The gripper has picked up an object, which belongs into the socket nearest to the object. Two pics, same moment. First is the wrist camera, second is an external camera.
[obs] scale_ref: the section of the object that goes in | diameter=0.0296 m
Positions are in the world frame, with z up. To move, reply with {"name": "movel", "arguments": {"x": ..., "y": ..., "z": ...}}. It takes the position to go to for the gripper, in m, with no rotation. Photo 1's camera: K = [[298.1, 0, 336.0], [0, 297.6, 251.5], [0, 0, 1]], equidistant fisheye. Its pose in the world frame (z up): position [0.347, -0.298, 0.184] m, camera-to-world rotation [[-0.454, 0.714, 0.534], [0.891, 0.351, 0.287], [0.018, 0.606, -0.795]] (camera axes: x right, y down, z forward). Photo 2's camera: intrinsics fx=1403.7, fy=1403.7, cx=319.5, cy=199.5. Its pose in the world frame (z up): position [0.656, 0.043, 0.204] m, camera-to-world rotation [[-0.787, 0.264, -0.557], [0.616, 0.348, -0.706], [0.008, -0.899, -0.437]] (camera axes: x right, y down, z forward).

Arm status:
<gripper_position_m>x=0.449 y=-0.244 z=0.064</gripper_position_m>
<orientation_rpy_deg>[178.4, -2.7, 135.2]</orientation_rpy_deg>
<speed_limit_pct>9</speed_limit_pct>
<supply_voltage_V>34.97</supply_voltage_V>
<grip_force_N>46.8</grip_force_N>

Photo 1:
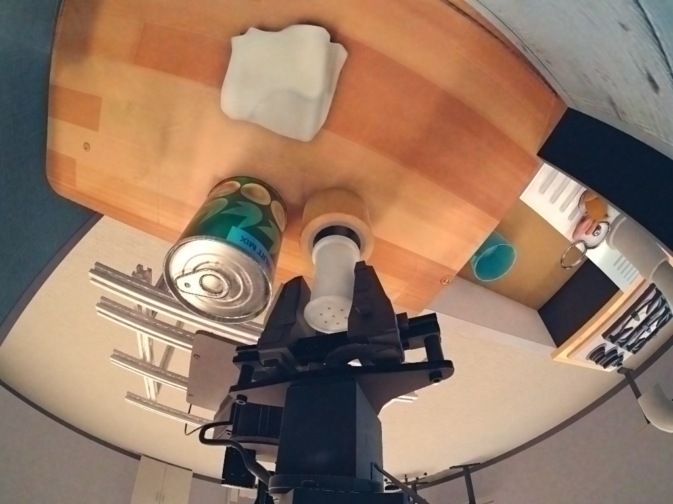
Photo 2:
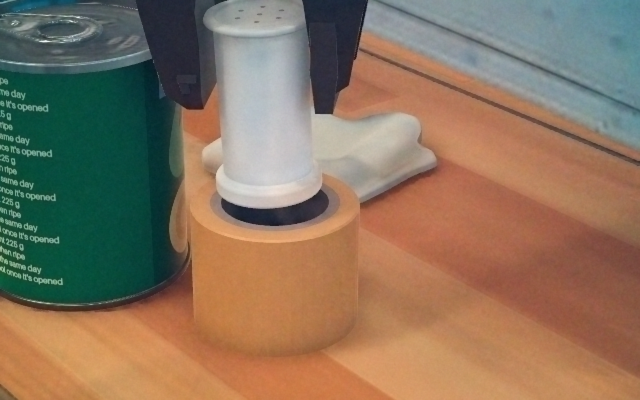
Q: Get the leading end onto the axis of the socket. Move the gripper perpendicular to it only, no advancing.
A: {"name": "movel", "arguments": {"x": 0.447, "y": -0.245, "z": 0.064}}
